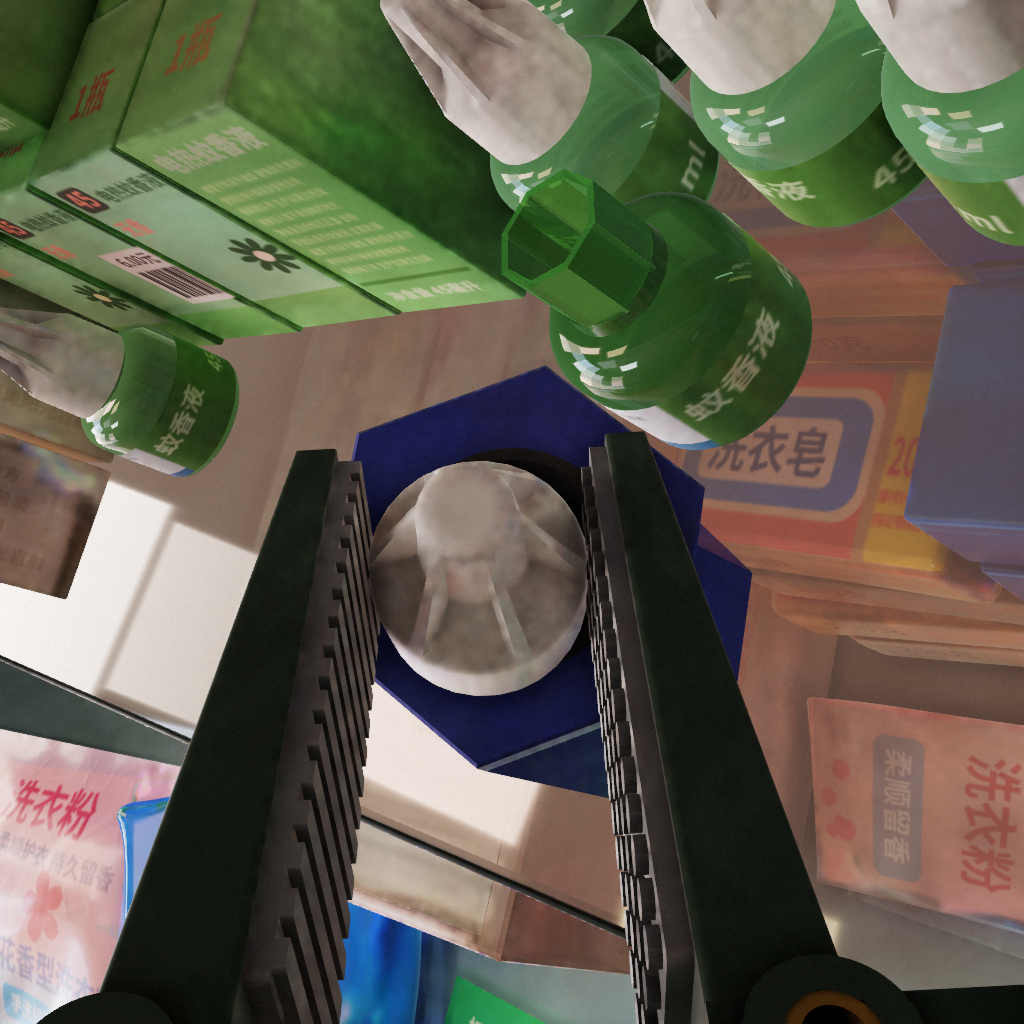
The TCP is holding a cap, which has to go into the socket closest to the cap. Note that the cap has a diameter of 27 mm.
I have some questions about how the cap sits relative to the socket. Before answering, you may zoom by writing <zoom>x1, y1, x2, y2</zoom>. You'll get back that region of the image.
<zoom>260, 350, 700, 790</zoom>
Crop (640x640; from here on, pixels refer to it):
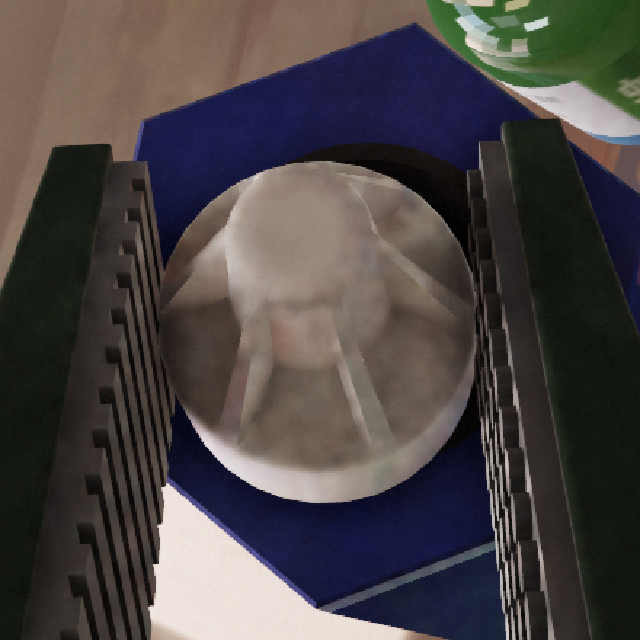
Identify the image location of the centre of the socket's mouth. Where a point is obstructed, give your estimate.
[367, 302]
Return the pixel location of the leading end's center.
[325, 353]
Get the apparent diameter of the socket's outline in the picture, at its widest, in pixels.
297 px
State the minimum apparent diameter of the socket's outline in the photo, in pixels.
289 px
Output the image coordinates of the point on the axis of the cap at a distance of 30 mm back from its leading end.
[306, 266]
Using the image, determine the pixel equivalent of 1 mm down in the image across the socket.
10.4
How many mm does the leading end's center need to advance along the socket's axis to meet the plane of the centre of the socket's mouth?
Unclear when looking along the axis: about 0 to 15 mm. A look from the side would help.
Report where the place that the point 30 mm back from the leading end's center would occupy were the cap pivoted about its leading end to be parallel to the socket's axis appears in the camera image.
[308, 285]
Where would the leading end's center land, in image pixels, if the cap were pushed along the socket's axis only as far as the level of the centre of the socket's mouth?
[328, 363]
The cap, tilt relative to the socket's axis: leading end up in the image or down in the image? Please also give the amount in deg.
down, 3°
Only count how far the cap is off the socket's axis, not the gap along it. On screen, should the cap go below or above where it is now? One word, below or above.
above
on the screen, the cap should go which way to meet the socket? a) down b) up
b
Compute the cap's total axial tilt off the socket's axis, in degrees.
3°
